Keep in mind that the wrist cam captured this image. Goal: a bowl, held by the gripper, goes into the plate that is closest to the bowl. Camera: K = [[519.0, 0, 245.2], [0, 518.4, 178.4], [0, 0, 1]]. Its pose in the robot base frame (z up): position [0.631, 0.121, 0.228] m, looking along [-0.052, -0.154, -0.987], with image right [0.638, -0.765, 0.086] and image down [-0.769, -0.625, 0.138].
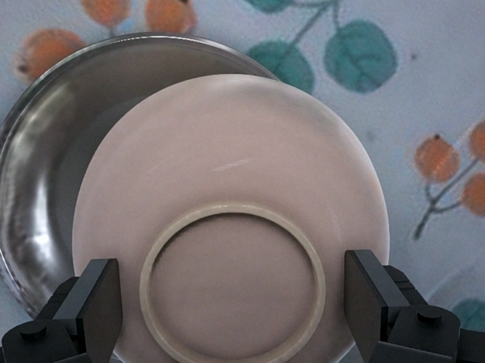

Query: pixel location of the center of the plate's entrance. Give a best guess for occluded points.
[163, 209]

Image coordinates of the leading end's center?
[231, 228]

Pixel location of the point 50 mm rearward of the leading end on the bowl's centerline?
[232, 281]

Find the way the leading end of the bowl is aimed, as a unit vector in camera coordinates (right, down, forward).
[-0.03, -0.22, 0.97]

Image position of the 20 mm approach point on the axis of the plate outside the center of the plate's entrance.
[159, 220]

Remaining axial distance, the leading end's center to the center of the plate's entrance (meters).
Unclear from nearly end-on: about 0.000 to 0.018 m. A look from the side would help.

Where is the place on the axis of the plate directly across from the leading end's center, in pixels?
[161, 216]

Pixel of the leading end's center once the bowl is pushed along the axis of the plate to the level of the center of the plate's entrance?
[230, 221]

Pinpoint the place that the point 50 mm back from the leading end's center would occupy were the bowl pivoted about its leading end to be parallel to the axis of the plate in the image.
[242, 267]

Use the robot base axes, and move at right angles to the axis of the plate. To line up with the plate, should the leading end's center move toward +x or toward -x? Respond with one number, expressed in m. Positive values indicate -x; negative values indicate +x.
+0.013

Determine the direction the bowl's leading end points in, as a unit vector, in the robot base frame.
[0.10, 0.01, -0.99]

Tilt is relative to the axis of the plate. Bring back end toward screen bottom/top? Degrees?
Toward screen top, 5°

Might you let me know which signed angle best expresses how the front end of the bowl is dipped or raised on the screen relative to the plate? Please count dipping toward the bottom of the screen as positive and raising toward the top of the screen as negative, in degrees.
-5°

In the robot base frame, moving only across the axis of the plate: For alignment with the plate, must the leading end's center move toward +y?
yes

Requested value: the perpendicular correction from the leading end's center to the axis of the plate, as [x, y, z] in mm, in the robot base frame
[-13.3, 24.5, 0.0]

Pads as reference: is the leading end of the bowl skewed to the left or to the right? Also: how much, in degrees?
0 degrees

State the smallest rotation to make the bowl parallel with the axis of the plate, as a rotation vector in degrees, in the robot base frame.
[-1, 6, 0]

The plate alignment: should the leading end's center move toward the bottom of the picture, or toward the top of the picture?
up

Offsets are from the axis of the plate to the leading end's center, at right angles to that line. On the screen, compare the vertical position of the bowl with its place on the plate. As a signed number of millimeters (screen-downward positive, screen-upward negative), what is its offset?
+5 mm
